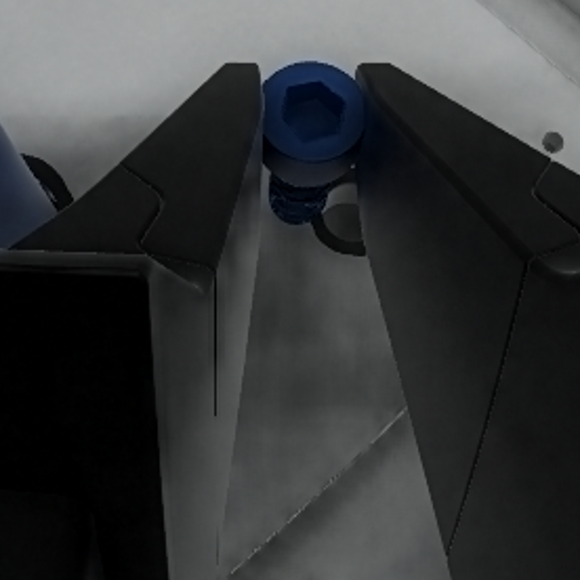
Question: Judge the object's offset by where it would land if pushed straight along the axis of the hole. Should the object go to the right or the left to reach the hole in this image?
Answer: The right

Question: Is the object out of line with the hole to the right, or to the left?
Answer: left

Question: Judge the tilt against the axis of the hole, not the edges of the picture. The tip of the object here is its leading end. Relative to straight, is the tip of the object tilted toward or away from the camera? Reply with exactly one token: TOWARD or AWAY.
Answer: TOWARD
